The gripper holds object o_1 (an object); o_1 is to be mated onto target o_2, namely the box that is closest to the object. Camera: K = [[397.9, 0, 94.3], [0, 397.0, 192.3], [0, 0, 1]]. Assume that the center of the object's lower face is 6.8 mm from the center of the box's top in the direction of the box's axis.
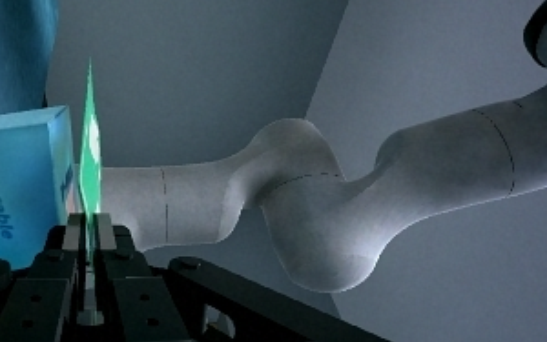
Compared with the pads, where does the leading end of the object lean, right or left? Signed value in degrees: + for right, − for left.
-86

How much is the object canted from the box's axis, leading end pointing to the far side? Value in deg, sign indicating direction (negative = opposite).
0

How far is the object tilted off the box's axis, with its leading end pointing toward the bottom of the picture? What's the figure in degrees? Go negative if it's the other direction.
-1

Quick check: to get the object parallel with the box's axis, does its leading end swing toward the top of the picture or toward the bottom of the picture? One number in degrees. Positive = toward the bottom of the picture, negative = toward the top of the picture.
1

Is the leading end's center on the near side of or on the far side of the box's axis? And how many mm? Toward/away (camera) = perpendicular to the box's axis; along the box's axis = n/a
Can't tell exactly from this view: somewhere between 19.0 mm to the near side and 11.0 mm to the far side. I'd look again from closer, or from another side.
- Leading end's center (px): (82, 186)
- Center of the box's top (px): (68, 186)
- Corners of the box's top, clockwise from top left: (49, 118), (69, 104), (80, 227), (66, 291)
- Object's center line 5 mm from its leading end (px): (92, 185)
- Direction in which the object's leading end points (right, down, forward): [-1.00, 0.03, 0.06]
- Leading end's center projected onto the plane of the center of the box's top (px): (68, 187)
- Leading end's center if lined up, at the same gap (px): (81, 185)
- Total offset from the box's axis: 0.5 mm
